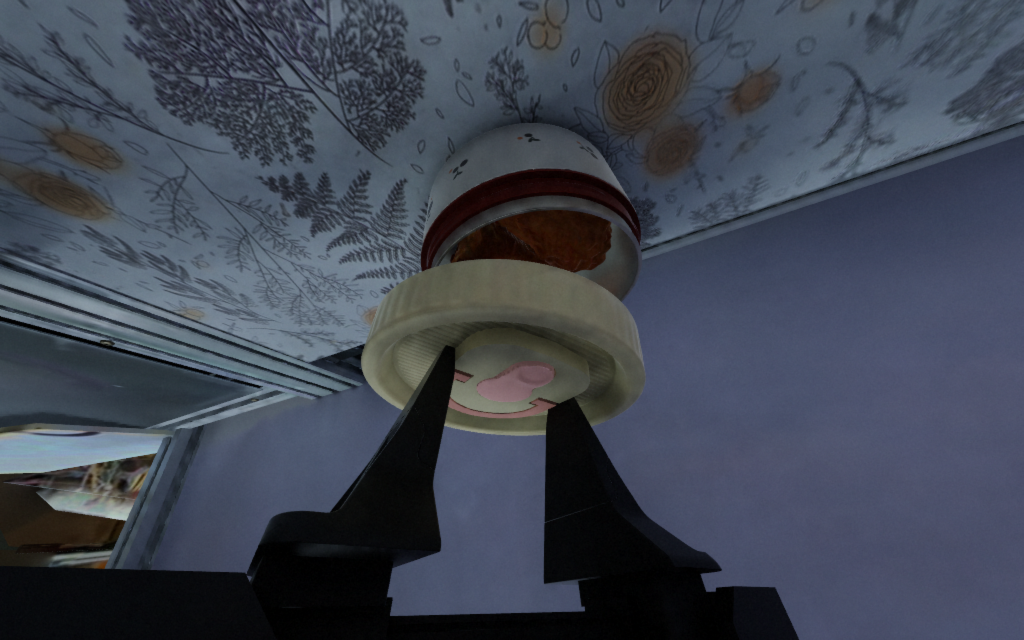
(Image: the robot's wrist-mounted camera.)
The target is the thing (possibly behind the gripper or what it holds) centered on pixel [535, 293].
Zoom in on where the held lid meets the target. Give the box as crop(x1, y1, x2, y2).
crop(170, 0, 750, 580)
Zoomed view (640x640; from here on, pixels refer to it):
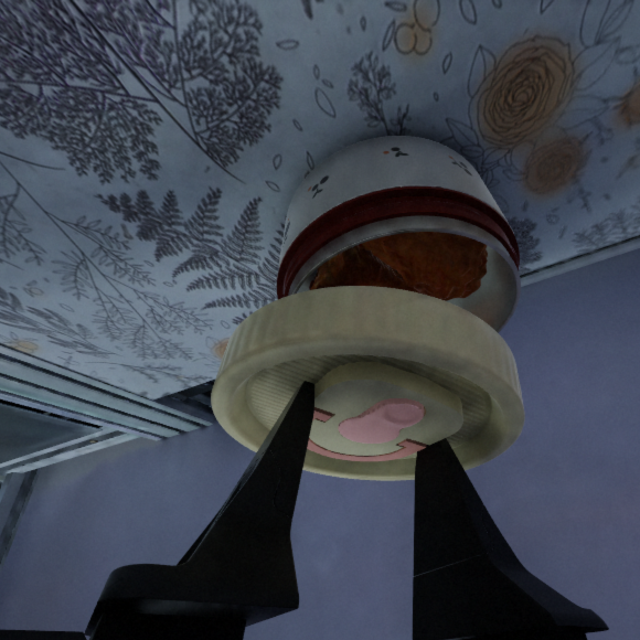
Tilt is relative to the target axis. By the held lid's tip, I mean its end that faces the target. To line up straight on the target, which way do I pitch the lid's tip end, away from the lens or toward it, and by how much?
Toward the lens, 6.5°
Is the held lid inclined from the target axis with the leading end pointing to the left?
No
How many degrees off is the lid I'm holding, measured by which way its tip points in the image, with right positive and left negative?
8.7°
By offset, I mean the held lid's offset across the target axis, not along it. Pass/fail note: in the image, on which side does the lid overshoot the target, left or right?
Left
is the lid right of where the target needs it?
no
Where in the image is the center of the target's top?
(403,323)
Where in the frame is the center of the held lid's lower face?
(370,390)
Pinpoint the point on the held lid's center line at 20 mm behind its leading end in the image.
(366,434)
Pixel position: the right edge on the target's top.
(518,306)
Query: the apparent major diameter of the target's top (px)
240 px
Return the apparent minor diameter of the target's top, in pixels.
145 px
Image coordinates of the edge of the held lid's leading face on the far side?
(381,444)
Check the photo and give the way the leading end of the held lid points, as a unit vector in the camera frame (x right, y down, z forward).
[0.05, -0.80, 0.60]
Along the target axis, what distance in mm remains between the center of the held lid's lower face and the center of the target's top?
33.2 mm
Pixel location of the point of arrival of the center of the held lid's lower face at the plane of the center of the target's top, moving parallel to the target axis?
(363,327)
